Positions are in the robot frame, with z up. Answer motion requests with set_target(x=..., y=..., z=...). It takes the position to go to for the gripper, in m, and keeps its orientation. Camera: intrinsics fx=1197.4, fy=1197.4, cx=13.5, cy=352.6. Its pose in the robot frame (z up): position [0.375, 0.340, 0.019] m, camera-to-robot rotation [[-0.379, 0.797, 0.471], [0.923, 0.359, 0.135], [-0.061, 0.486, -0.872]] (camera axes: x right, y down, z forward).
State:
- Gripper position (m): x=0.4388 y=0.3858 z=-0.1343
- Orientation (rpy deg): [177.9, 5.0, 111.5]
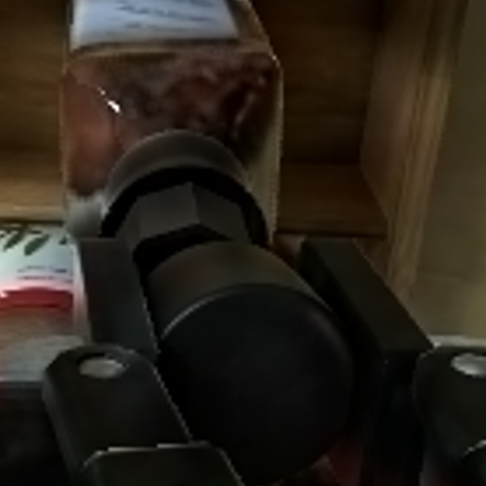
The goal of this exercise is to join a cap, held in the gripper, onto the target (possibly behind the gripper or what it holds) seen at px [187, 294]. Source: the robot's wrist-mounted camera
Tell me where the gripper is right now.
x=0.4388 y=0.3858 z=-0.1343

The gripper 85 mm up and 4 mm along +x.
set_target(x=0.4428, y=0.3858, z=-0.0493)
